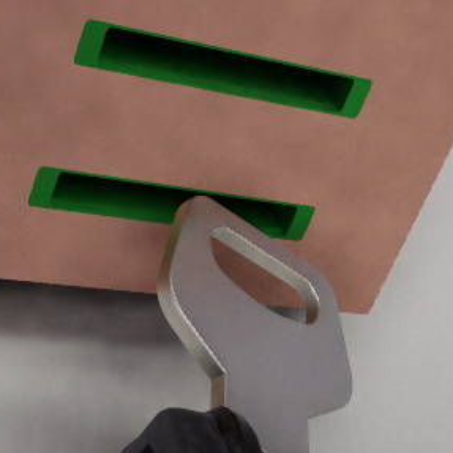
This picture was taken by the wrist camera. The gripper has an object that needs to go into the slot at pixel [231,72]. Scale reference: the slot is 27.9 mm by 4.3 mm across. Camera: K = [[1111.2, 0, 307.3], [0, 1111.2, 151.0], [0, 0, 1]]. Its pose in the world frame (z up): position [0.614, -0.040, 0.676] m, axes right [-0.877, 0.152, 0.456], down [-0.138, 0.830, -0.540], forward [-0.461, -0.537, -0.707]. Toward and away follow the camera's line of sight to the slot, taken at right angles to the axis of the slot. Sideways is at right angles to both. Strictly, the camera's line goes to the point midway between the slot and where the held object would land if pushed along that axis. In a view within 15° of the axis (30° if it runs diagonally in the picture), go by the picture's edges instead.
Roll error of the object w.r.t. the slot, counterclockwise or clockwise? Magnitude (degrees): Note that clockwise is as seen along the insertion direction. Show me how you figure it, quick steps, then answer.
Across its leading end, its midline runs from (253, 241) to (266, 233)
Matched to the slot, that would run from (256, 243) to (263, 232)
So it's rolled about 23° clockwise
Final answer: clockwise, 23°

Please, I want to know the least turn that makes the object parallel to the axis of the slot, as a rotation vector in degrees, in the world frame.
[17, -5, 10]

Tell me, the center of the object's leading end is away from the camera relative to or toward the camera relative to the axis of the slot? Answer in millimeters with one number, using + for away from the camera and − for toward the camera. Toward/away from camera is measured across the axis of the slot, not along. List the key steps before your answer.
Leading end at (260, 237), slot at (231, 72)
Gap along the axis ≈ 8.2 mm
Pushed straight in, it lands at (238, 193)
Its miss has a component of 109.8 px away from the camera
Scale that way ≈ 7.64 px/mm
Offset = 109.8 / 7.64 = 14.4 mm
Final answer: 14.4

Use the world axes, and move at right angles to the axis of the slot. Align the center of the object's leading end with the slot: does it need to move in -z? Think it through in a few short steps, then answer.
Move right ≈ 5.5 mm, along [-0.73, -0.29, 0.62]
Move away from the camera ≈ -14.4 mm, along [-0.68, 0.31, -0.66]
z: 5.5 × 0.62 + -14.4 × -0.66 = 12.9 mm
Final answer: no

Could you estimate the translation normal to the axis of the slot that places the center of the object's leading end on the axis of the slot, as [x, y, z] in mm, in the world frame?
[5.8, -6.0, 12.9]

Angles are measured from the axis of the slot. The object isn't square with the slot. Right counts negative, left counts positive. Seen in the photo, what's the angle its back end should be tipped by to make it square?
-20°

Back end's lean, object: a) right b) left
b

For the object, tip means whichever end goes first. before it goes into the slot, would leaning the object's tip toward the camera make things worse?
yes

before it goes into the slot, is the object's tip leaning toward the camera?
yes

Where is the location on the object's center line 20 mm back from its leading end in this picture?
(260, 404)

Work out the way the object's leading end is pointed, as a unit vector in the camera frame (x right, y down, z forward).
[-0.03, -0.71, 0.70]

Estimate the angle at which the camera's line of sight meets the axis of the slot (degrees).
33°

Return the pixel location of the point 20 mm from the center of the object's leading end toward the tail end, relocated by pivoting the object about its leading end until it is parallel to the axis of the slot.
(325, 367)
